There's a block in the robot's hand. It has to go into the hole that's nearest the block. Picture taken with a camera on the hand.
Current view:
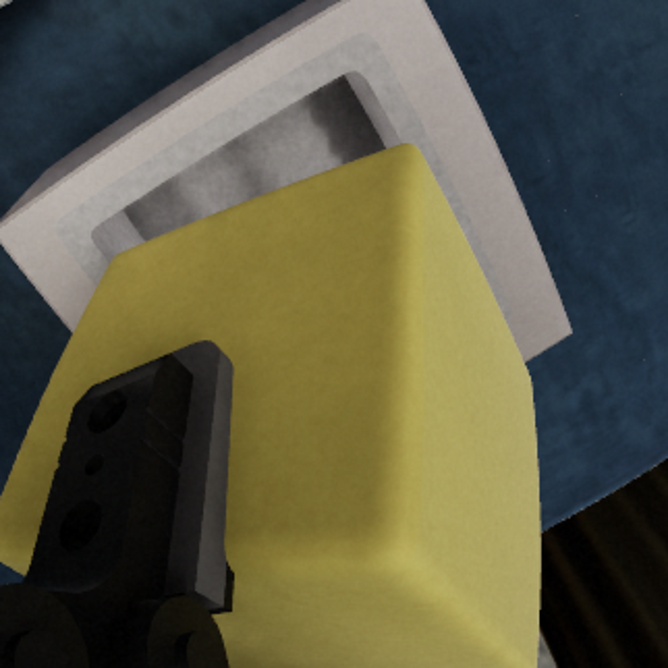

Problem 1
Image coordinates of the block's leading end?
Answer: (330, 317)
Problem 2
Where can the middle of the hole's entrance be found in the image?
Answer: (300, 276)
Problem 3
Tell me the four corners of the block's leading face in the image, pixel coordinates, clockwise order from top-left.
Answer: (111, 251), (413, 131), (531, 375), (278, 426)
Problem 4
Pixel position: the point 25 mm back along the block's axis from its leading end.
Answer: (313, 414)
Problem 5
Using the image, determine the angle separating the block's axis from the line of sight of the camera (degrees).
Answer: 49 deg
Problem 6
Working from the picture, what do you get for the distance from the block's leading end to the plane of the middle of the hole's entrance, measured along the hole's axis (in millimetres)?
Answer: 21.7 mm
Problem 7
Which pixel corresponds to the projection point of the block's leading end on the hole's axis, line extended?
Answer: (313, 317)
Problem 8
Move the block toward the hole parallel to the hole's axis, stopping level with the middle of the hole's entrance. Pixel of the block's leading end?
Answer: (315, 275)
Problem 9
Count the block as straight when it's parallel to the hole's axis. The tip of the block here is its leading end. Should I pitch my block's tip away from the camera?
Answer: Yes.
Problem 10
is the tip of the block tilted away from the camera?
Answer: no
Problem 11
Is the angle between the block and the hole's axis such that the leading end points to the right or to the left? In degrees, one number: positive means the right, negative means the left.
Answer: 21
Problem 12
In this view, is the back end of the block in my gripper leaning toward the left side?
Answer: Yes
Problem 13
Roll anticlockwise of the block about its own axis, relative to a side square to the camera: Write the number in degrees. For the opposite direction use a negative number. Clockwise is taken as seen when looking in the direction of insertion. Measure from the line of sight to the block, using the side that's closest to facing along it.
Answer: 35
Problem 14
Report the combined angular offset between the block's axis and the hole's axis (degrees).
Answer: 26 deg
